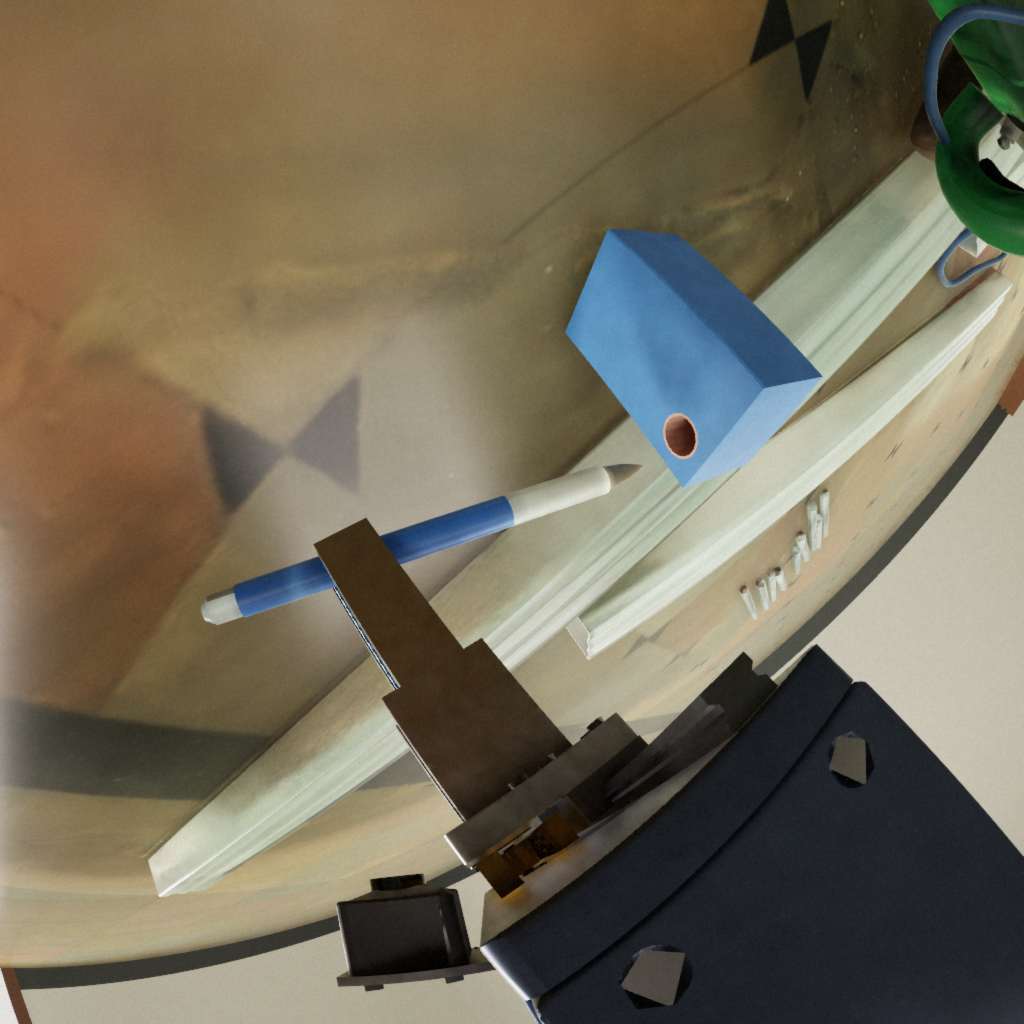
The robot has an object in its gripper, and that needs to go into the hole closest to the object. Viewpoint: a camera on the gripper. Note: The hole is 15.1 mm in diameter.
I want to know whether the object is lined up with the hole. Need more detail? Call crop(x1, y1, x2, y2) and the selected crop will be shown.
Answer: crop(570, 370, 740, 540)
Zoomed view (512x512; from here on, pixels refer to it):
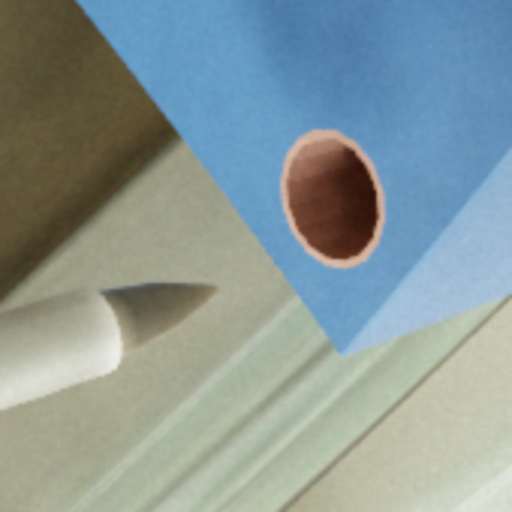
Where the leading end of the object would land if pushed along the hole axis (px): (328, 254)
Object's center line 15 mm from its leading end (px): (110, 324)
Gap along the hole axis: 19.6 mm
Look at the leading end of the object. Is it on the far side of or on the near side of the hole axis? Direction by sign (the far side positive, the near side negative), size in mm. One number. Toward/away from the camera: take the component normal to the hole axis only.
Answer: 3.2
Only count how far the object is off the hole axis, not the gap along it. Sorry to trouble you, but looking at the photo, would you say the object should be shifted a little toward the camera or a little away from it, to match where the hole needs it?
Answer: toward
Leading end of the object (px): (216, 289)
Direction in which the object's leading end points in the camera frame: [0.90, -0.30, 0.32]
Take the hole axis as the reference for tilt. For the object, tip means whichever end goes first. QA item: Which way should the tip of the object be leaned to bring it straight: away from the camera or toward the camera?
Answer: The tip should be leaned 8° away from the camera.
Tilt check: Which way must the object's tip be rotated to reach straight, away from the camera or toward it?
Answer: The tip must be rotated 8° away from the camera.
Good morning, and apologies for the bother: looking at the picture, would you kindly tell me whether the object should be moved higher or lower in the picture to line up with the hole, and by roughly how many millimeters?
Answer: Higher, by 6.5 mm
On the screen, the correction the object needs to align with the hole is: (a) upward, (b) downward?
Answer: (a) upward
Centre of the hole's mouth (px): (331, 199)
